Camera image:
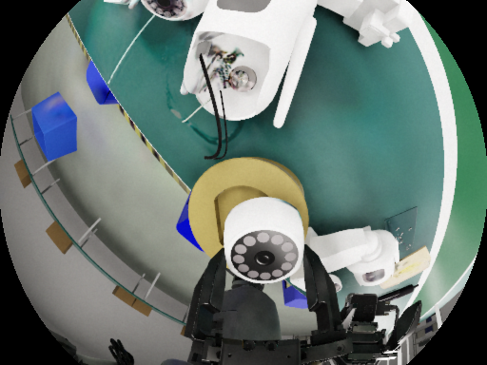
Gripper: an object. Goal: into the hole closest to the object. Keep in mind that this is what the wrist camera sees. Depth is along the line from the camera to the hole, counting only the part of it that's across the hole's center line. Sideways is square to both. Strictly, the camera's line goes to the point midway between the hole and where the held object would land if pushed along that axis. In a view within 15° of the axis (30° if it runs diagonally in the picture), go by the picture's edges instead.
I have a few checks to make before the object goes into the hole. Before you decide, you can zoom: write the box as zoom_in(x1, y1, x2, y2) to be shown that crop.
zoom_in(160, 130, 370, 340)
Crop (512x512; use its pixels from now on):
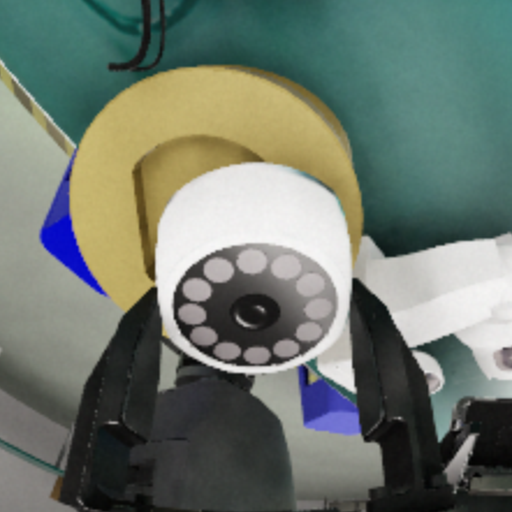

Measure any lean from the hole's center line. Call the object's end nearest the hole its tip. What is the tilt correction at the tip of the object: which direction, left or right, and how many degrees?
Right, 10.7°

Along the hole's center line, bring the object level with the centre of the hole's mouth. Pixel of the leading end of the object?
(263, 236)

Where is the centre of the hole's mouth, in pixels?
(202, 226)

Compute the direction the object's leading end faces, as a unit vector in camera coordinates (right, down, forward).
[0.11, -0.25, 0.96]

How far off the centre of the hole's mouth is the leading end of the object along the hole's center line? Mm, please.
27 mm

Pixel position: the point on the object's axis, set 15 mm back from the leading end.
(255, 287)
